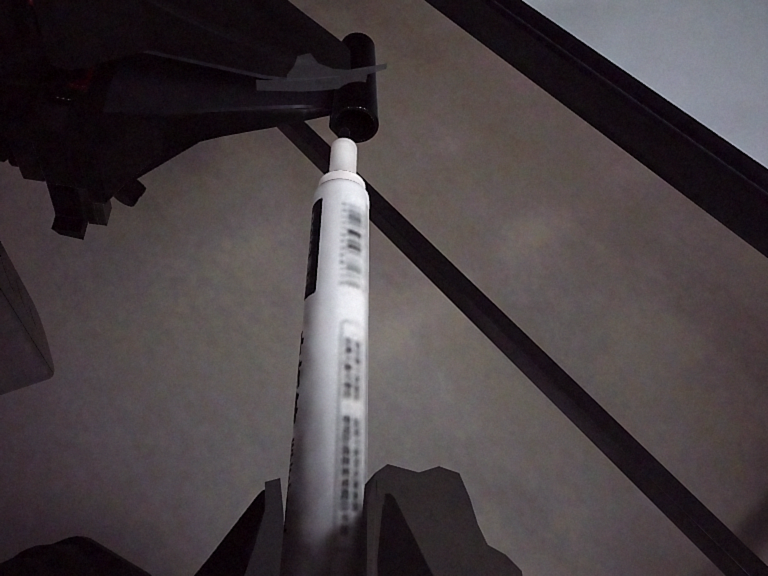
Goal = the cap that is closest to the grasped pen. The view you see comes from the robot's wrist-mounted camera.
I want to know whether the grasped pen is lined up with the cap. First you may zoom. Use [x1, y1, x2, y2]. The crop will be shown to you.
[270, 60, 420, 210]
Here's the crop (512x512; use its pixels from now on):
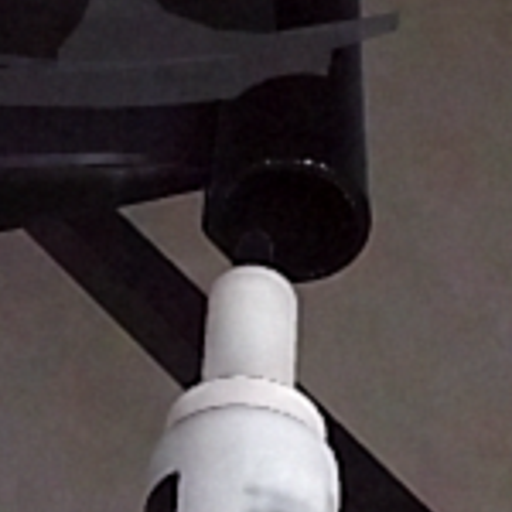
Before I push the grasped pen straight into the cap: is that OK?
No. Shift the grasped pen 2.9 mm right. Then push it straight in.
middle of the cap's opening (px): (289, 224)
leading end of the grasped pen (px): (255, 234)
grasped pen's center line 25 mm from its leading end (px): (244, 453)
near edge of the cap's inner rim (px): (291, 171)
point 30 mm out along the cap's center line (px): (280, 494)
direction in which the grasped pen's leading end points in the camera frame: [-0.01, -0.85, 0.52]
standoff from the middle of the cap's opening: 1.6 mm
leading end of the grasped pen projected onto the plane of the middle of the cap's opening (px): (255, 221)
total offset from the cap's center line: 2.9 mm
